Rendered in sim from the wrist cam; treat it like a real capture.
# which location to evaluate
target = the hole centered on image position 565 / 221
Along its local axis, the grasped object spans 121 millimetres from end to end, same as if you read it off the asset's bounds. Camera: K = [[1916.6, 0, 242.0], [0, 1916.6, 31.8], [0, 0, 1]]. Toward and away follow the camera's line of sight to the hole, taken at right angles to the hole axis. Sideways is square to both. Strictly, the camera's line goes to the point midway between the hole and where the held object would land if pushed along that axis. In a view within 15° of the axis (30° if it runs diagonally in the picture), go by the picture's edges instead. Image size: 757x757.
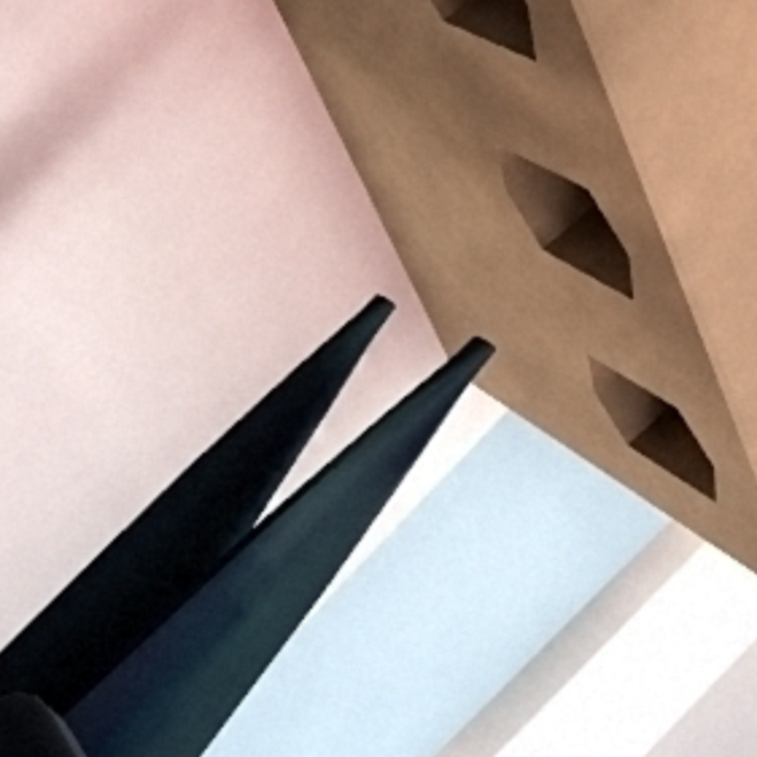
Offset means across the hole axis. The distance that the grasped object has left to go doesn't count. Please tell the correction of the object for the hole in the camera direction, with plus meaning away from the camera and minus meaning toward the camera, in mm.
+9.0 mm
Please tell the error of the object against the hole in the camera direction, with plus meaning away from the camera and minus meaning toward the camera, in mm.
-9.0 mm
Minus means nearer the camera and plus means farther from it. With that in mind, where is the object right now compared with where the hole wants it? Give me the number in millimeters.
-9.0 mm
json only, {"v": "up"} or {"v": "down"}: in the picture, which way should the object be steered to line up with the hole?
{"v": "down"}
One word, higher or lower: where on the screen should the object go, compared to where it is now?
lower
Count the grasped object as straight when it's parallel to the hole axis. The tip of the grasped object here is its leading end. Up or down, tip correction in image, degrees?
Down 8°
